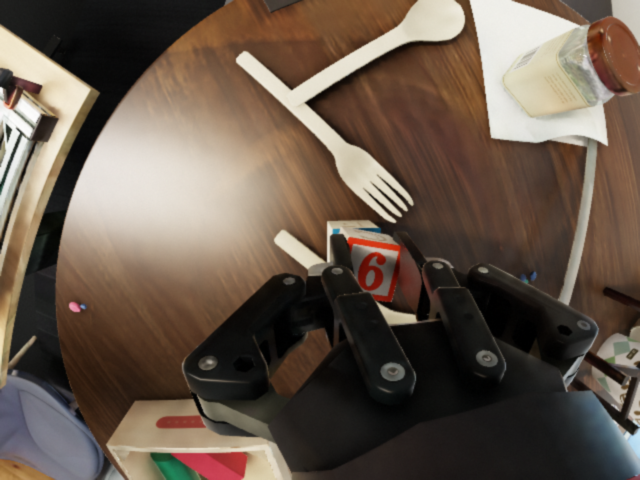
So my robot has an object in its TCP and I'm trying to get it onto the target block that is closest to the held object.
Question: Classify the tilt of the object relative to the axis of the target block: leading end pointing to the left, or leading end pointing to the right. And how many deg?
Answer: Right, 0.3 degrees
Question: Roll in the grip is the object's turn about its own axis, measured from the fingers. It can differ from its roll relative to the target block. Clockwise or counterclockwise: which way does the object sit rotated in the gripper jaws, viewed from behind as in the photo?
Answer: Clockwise
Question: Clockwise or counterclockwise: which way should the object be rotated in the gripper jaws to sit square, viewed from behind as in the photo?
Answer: Counterclockwise
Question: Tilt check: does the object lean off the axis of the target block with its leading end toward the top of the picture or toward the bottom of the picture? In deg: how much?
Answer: Up, 1.1 degrees
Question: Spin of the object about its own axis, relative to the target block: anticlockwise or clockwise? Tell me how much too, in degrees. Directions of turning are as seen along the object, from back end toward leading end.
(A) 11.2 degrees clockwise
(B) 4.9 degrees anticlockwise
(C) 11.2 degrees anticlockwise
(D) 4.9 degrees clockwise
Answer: A
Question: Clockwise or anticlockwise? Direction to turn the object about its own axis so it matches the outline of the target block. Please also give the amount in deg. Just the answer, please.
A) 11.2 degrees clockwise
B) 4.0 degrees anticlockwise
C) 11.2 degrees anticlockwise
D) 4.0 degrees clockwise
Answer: C
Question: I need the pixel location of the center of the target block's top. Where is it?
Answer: [356, 252]
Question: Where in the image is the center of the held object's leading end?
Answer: [359, 255]
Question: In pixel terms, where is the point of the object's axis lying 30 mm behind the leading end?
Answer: [369, 270]
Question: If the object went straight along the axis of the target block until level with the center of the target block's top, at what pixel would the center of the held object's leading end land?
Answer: [358, 253]
